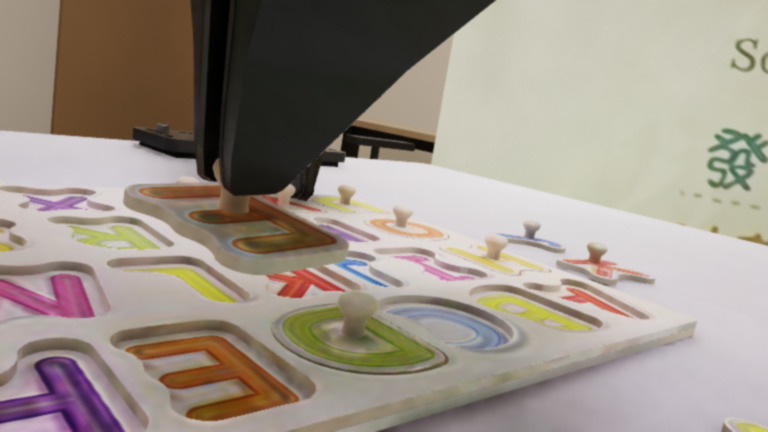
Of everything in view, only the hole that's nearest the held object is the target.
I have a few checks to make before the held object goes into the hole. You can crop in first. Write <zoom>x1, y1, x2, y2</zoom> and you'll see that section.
<zoom>50, 72, 410, 432</zoom>
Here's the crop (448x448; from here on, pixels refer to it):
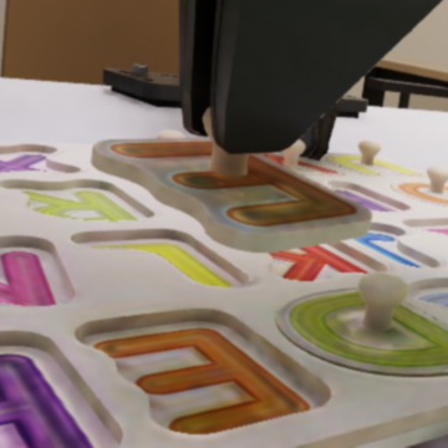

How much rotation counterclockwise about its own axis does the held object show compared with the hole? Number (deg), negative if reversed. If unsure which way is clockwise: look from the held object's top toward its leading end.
9

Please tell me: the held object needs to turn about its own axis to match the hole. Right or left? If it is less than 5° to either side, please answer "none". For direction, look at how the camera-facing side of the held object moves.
Left

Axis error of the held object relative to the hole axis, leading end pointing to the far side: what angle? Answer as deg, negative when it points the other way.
5

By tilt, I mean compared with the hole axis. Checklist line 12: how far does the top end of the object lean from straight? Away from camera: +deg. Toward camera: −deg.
-5°

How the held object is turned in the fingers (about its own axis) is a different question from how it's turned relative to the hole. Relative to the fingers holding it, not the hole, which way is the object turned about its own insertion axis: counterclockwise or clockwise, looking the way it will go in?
Counterclockwise

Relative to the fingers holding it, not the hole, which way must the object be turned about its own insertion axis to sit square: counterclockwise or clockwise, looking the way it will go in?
Clockwise

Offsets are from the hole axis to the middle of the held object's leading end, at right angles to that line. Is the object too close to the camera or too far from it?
Too close

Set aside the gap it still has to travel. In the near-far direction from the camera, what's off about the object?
It's too near the camera.
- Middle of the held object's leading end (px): (229, 195)
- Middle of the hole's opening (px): (200, 360)
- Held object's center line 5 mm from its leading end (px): (234, 167)
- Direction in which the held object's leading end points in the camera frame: [-0.23, 0.94, 0.25]
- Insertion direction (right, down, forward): [-0.17, 0.97, 0.17]

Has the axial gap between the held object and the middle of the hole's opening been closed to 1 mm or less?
No
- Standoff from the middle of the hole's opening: 31.1 mm
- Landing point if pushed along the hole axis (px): (207, 364)
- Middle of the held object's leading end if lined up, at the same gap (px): (222, 192)
